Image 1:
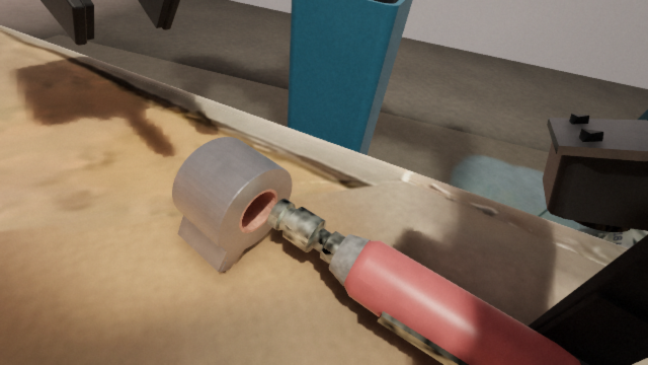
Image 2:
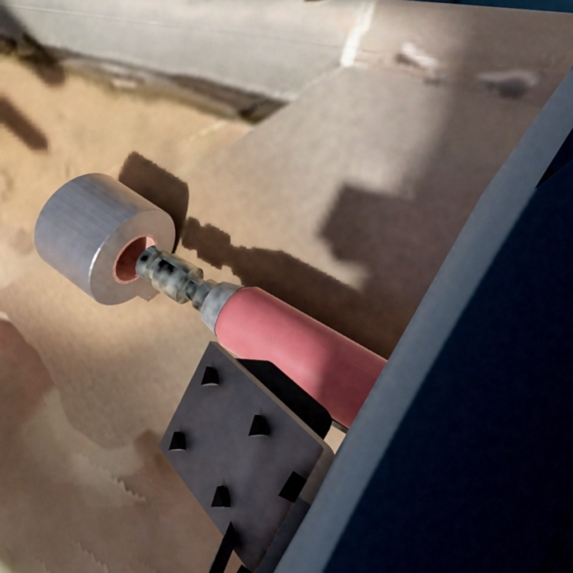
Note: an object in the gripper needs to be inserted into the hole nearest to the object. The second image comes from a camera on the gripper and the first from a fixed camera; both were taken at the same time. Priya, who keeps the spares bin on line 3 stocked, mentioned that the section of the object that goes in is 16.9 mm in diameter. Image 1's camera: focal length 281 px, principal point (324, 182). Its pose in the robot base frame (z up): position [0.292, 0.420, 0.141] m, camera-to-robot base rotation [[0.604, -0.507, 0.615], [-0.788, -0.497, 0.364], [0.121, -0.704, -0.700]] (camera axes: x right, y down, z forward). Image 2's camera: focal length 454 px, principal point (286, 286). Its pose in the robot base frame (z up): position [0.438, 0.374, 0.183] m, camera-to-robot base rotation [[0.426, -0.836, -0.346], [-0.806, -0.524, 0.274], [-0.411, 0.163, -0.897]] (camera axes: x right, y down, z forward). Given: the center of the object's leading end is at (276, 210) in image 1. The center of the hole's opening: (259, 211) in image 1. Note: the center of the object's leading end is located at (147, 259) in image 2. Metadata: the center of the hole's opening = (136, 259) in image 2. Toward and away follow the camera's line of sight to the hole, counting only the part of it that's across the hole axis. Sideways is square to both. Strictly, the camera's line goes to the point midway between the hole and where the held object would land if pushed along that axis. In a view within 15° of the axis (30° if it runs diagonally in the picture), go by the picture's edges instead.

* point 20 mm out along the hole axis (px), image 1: (289, 233)
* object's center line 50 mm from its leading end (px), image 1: (365, 267)
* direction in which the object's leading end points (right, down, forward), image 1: [-0.83, -0.46, 0.32]
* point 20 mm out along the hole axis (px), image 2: (169, 282)
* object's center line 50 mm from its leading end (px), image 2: (240, 316)
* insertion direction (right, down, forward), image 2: [-0.81, -0.52, 0.27]
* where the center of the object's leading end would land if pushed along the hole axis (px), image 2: (135, 251)
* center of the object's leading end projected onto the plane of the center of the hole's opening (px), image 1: (265, 203)

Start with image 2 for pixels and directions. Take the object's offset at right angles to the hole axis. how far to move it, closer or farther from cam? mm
farther, 4.3 mm

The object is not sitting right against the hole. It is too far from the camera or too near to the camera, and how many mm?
Too near to the camera, by 4.3 mm.

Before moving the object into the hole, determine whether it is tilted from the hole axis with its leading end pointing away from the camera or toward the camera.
away

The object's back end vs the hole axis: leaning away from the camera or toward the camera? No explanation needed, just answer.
toward

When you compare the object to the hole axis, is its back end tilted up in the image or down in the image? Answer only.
up

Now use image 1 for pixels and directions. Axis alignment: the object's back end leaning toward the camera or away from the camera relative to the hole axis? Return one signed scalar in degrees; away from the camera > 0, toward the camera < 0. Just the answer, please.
2
